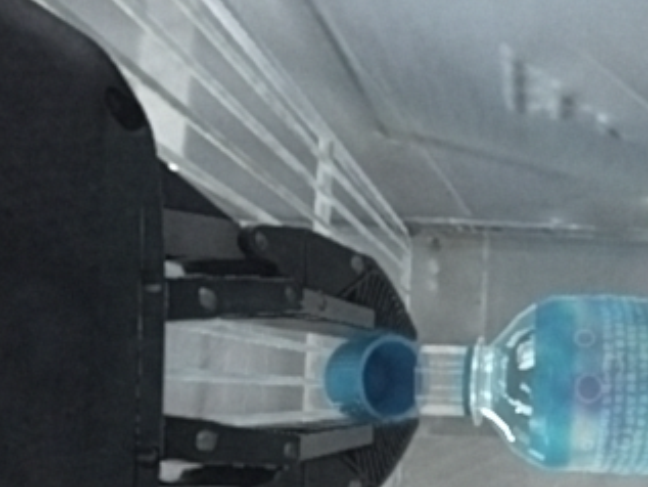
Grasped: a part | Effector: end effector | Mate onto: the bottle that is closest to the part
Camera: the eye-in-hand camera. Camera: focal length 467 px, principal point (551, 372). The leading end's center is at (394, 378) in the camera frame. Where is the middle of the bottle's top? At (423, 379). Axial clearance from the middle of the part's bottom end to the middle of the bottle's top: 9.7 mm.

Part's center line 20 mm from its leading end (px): (358, 378)
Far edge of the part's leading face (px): (426, 379)
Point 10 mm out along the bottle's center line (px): (396, 378)
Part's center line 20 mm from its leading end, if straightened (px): (338, 376)
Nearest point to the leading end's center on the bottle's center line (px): (397, 378)
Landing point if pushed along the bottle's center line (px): (421, 379)
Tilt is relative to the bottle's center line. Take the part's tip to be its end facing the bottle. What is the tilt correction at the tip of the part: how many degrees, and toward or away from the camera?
32° away from the camera
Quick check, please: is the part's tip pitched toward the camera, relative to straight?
Yes
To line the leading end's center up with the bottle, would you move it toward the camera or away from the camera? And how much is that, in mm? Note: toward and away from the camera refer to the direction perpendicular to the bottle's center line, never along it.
Can't tell exactly from this view: somewhere between 1.0 mm toward and 13.0 mm away. A closer look or another angle would help.
